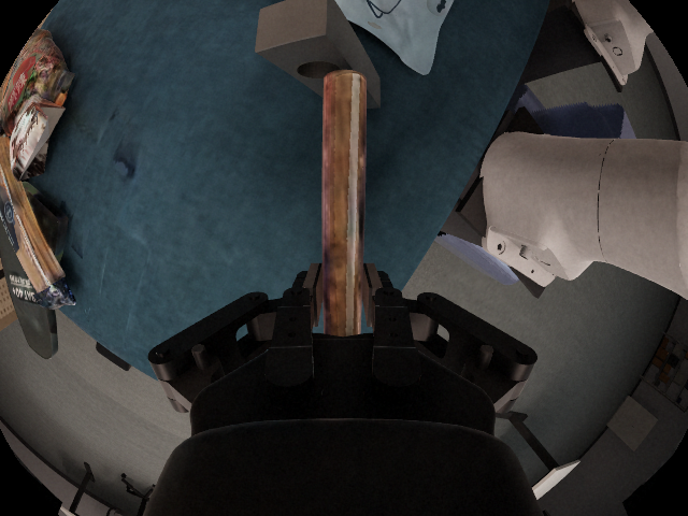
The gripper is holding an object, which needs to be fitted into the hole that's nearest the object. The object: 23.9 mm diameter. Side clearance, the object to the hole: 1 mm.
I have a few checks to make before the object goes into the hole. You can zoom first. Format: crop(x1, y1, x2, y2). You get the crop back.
crop(230, 0, 450, 220)
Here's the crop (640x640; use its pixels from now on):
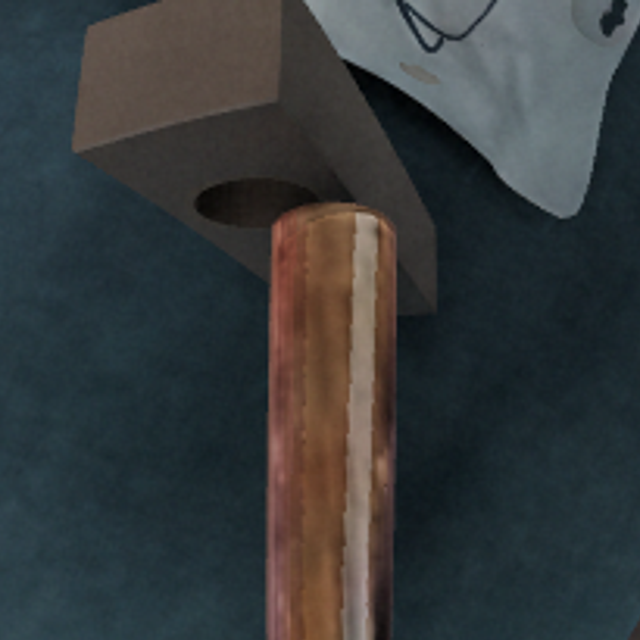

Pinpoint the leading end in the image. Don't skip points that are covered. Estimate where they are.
[334, 222]

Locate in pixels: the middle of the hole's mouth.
[257, 204]

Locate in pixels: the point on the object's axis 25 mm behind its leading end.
[332, 338]

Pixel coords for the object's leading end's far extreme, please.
[331, 243]

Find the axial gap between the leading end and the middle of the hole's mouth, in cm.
0.84

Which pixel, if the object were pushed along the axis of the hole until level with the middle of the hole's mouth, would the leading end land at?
[334, 186]

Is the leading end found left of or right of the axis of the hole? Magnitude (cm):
1.53 cm right

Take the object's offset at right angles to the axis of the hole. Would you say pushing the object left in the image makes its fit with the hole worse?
No

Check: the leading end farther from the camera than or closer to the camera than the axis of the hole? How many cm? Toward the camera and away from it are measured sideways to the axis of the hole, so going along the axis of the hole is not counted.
0.95 cm closer

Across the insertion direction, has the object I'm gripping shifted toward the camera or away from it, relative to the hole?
It has shifted toward the camera.

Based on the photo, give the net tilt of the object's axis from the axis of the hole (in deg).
0
